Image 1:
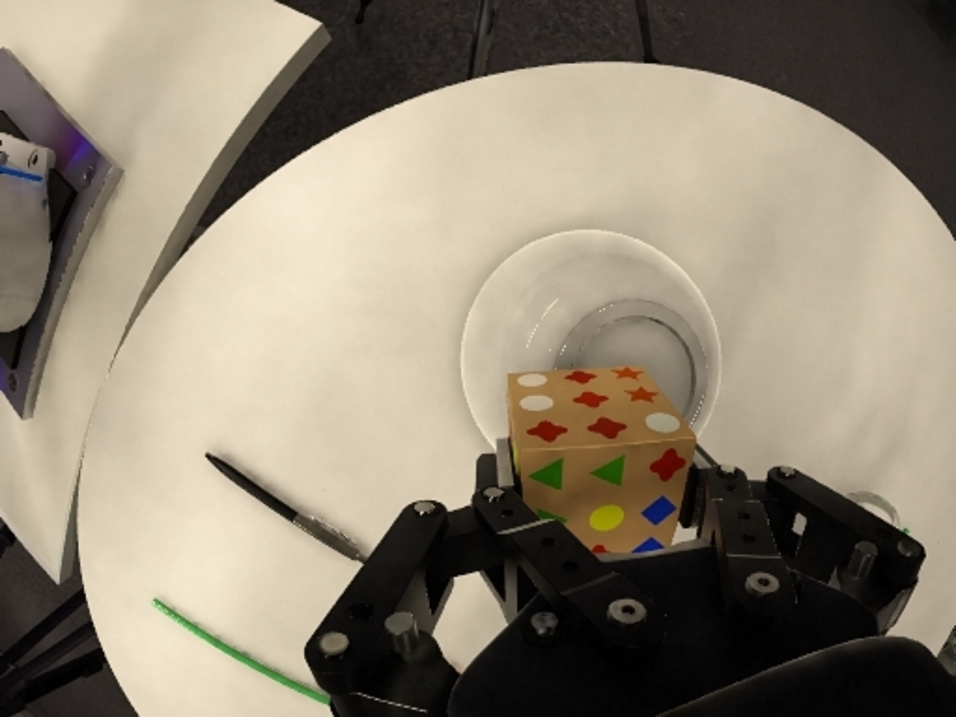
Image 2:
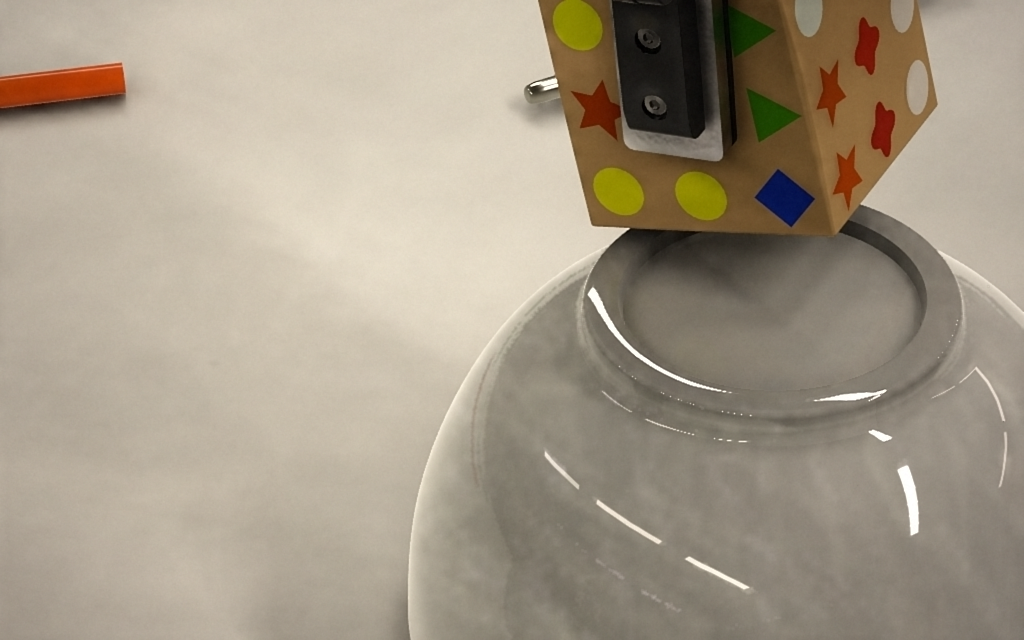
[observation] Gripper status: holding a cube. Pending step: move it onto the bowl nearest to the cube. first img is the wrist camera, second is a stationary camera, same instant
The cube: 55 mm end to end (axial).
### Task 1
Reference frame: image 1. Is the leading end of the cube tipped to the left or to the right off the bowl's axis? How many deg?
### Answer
Right, 1 degree
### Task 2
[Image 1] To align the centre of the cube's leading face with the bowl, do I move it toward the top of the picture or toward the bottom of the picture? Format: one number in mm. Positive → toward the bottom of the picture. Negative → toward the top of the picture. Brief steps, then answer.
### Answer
Leading end at x=573, y=428, bowl at x=633, y=384
Gap along the axis ≈ 10.4 mm
Pushed straight on, it lands at x=568, y=421
Its miss has a component of 35.6 px toward the bottom of the picture
Scale that way ≈ 2.25 px/mm
Offset = 35.6 / 2.25 = 15.8 mm
=> -15.8
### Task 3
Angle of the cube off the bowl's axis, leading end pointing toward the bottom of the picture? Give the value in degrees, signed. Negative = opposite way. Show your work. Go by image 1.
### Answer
Leading end at x=573, y=428
50 mm back along its center line: x=601, y=507
If it were straight, that would be at x=608, y=473
The difference has a component of 36.8 px toward the bottom of the picture
At about 2.91 px/mm, that's 36.8 / 2.91 = 12.6 mm
Its tail end leans asin(12.6 / 50) = 15° that way, so its leading end points toward the top of the picture
=> -15
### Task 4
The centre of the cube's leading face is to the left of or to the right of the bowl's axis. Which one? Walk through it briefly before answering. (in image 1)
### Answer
Leading end at x=573, y=428, bowl at x=633, y=384
Gap along the axis ≈ 10.4 mm
Pushed straight on, it lands at x=568, y=421
Its miss has a component of 63.1 px to the left
Scale that way ≈ 2.19 px/mm
Offset = 63.1 / 2.19 = 28.8 mm
=> Left
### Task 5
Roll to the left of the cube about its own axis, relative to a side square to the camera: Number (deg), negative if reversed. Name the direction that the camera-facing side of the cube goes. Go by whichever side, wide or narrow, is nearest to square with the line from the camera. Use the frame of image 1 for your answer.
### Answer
-19
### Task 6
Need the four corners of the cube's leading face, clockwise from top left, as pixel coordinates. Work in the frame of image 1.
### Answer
x=506, y=372, x=641, y=363, x=628, y=474, x=509, y=484
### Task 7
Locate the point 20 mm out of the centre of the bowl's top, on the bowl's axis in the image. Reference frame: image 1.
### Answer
x=650, y=393
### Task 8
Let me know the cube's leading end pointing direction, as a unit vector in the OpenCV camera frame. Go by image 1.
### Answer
[0.00, -0.38, 0.93]
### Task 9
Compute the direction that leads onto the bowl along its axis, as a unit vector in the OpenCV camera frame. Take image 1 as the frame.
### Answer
[-0.01, -0.13, 0.99]
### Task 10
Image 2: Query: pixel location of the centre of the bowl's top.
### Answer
x=771, y=308
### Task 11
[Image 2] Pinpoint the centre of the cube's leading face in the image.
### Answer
x=768, y=168
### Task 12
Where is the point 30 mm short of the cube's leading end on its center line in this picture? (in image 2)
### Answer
x=736, y=35
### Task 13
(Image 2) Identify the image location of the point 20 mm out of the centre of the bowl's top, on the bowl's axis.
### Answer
x=773, y=224
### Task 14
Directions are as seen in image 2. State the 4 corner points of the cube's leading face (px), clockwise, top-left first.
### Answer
x=705, y=103, x=941, y=105, x=836, y=240, x=592, y=232
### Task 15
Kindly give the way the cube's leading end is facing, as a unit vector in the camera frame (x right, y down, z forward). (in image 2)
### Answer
[0.24, 0.85, 0.47]
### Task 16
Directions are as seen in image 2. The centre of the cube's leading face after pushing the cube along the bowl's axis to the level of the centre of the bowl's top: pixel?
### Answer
x=767, y=211
